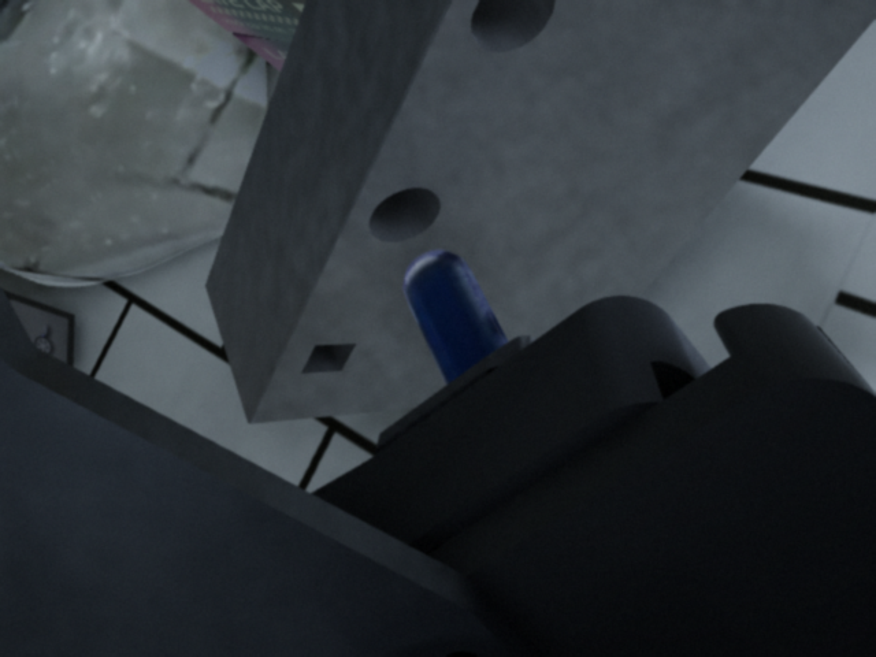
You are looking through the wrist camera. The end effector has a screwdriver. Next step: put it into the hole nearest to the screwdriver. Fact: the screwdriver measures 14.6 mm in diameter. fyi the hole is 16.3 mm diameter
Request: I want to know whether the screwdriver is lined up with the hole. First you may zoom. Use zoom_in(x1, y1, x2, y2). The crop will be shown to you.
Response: zoom_in(270, 100, 530, 360)
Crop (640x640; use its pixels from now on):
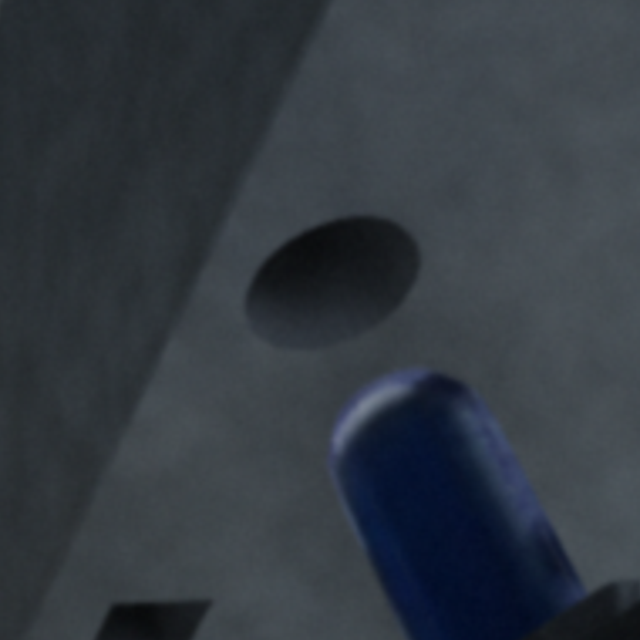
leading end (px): [390, 403]
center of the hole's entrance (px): [333, 285]
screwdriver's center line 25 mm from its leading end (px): [504, 633]
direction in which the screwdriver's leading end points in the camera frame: [-0.36, -0.76, 0.53]
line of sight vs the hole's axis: 51°
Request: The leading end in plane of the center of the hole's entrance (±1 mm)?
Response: no
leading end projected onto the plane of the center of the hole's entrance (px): [339, 299]
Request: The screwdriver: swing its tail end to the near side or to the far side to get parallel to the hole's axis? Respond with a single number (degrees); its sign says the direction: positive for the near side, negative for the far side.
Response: -1
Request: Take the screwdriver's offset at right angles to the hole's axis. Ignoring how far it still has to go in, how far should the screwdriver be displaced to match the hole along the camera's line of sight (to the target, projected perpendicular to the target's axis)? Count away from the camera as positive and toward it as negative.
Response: -2.1 mm
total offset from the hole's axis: 2.1 mm
